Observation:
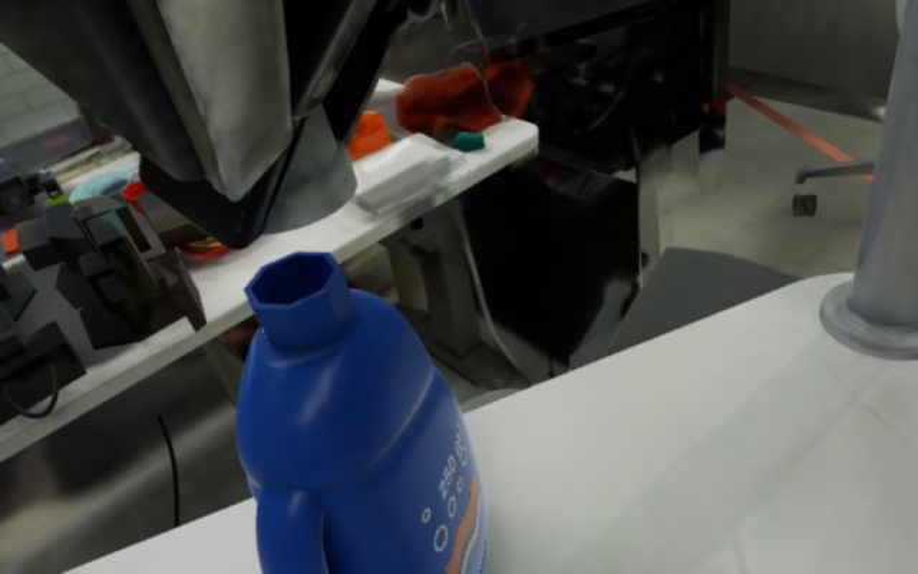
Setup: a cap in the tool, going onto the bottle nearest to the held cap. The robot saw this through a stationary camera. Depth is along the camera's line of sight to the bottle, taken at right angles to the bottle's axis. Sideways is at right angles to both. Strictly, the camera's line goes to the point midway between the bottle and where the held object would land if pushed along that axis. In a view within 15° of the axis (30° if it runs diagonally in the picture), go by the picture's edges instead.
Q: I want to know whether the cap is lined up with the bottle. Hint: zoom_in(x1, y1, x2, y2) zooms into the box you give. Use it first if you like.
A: zoom_in(180, 90, 450, 360)
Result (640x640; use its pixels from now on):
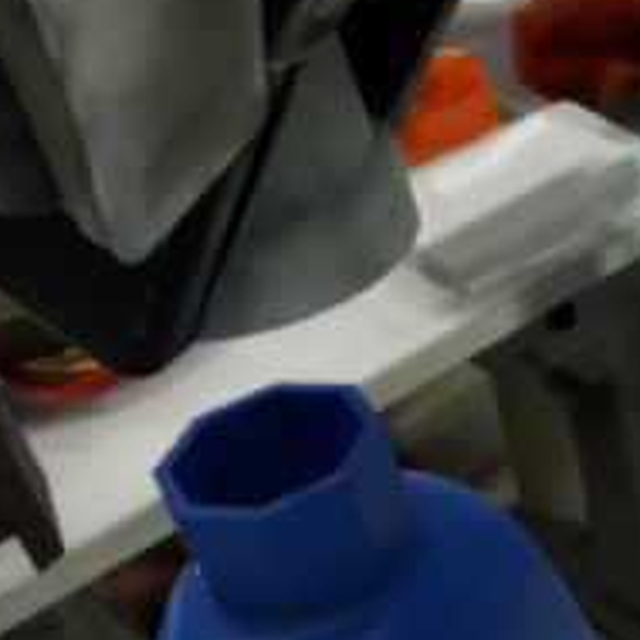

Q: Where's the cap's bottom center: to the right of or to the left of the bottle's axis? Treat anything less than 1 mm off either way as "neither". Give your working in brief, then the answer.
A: Bottom at (266,261), bottle at (267,446)
Gap along the axis ≈ 16.1 mm
Pushed straight on, it lands at (326,425)
Its miss has a component of 63.0 px right
Scale that way ≈ 12.04 px/mm
Offset = 63.0 / 12.04 = 5.2 mm
Answer: Right

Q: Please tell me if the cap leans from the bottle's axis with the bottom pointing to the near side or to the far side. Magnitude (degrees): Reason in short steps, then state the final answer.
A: If it were straight, the cap would be seen about 64° from end-on
It's seen about 64° from end-on
Its top leans 64 - 64 = 0°
Answer: 0 degrees

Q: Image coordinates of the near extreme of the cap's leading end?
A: (296,332)

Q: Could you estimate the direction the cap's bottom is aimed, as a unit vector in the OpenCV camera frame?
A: [0.18, 0.79, 0.59]

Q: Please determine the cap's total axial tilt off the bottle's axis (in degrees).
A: 0 degrees
